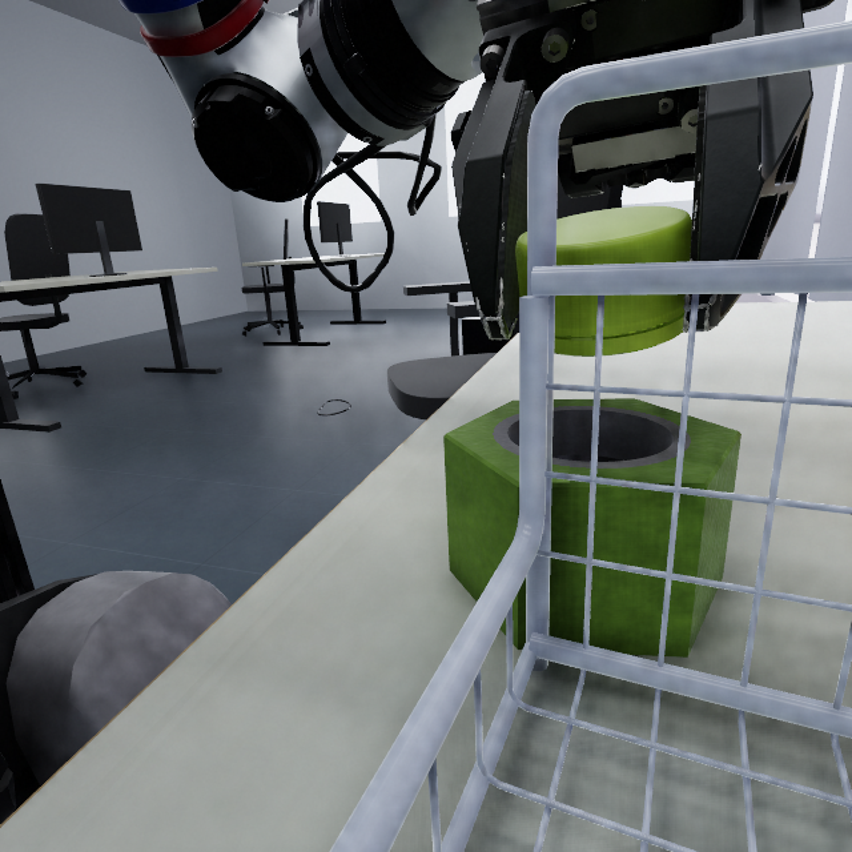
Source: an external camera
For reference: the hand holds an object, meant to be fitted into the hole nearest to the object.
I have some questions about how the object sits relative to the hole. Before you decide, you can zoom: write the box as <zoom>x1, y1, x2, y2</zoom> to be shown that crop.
<zoom>380, 130, 740, 490</zoom>
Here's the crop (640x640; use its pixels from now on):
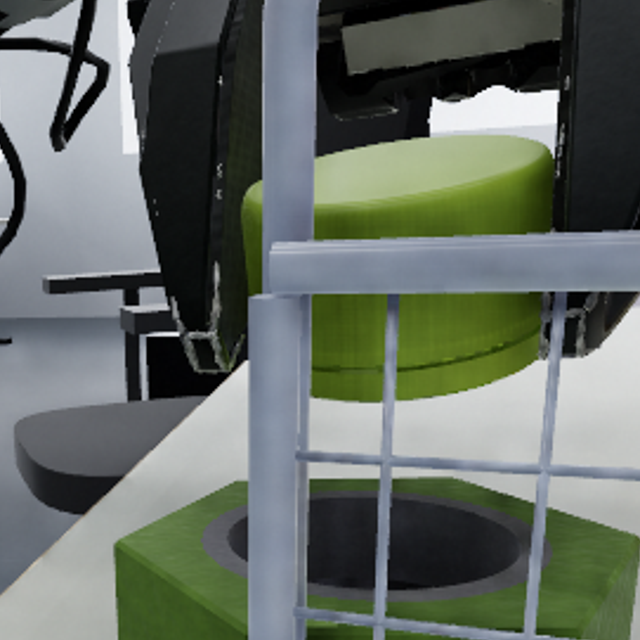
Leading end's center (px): (399, 348)
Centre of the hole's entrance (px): (369, 537)
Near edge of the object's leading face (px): (401, 403)
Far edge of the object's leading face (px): (397, 303)
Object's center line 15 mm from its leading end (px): (392, 201)
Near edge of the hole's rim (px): (365, 589)
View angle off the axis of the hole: 71°
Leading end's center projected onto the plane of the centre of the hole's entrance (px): (390, 541)
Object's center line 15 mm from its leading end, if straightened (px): (406, 196)
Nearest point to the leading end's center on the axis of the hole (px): (376, 346)
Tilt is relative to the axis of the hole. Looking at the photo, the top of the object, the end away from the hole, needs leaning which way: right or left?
right
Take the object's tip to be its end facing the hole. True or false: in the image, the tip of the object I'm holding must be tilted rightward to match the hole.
False
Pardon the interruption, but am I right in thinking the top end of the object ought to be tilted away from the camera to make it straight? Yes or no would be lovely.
Yes
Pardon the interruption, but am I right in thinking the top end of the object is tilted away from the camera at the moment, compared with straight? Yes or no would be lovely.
No
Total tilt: 13°
